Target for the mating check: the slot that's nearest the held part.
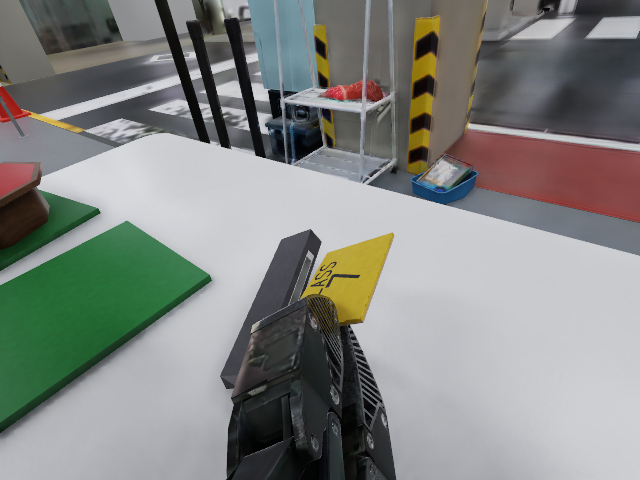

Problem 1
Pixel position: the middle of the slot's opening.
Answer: [293, 302]
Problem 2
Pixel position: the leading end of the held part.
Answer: [308, 288]
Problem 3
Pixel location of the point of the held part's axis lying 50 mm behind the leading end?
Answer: [380, 270]
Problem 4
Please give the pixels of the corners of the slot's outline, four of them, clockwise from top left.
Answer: [306, 256], [311, 261], [277, 359], [270, 354]
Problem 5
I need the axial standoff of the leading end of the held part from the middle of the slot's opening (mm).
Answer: 17.1 mm
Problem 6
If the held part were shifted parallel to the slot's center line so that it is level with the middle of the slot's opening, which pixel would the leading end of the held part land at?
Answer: [287, 293]
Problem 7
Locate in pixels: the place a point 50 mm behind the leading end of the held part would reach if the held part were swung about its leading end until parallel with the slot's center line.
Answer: [380, 272]
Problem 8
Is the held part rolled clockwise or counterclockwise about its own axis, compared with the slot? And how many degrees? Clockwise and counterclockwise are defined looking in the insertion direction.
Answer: clockwise, 13°
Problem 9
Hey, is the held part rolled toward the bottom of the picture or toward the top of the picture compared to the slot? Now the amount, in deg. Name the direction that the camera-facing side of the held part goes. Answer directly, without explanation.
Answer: up, 13°
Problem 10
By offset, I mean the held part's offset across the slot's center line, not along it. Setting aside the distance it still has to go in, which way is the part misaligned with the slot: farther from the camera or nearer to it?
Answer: Nearer
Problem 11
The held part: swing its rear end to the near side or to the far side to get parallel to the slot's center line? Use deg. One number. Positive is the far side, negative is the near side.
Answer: 0
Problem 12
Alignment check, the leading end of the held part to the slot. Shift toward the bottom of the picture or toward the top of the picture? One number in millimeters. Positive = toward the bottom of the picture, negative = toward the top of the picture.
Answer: 6.5
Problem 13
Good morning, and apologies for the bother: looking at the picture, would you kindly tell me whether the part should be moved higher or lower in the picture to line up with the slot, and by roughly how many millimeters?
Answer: Lower, by 6.5 mm
